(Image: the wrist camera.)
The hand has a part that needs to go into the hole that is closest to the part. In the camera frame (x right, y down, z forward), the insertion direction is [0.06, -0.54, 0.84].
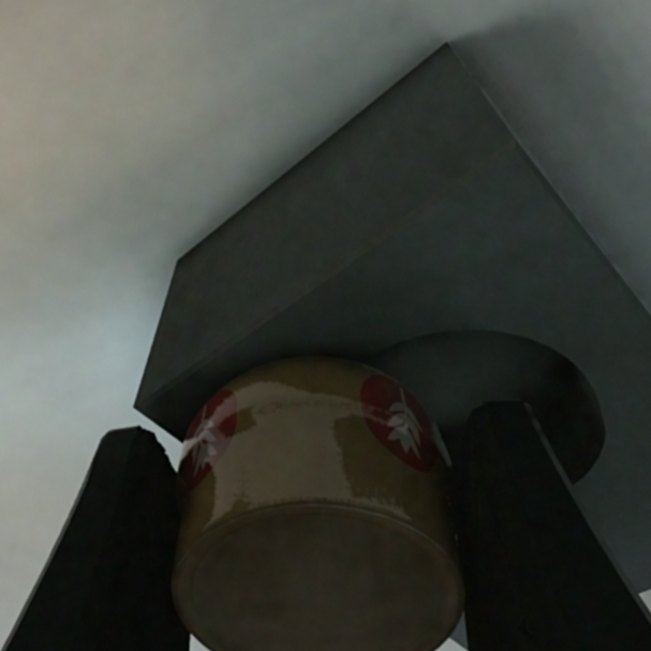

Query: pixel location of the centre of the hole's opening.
x=450, y=445

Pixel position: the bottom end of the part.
x=313, y=458

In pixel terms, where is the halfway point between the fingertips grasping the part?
x=309, y=457

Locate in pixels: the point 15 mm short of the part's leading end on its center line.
x=315, y=552

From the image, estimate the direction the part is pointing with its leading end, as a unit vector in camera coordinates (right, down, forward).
[0.06, -0.48, 0.88]

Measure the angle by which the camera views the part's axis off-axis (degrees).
46

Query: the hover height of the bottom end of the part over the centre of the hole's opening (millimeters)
1.5

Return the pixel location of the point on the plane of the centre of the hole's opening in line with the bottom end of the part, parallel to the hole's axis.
x=313, y=449

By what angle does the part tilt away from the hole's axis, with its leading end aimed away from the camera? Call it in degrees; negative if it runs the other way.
4

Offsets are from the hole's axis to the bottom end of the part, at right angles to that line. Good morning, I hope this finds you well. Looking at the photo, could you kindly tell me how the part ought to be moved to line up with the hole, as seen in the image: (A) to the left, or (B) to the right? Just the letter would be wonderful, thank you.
B

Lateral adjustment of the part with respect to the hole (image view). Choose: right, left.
Right

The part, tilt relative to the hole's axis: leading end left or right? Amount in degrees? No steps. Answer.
1° left
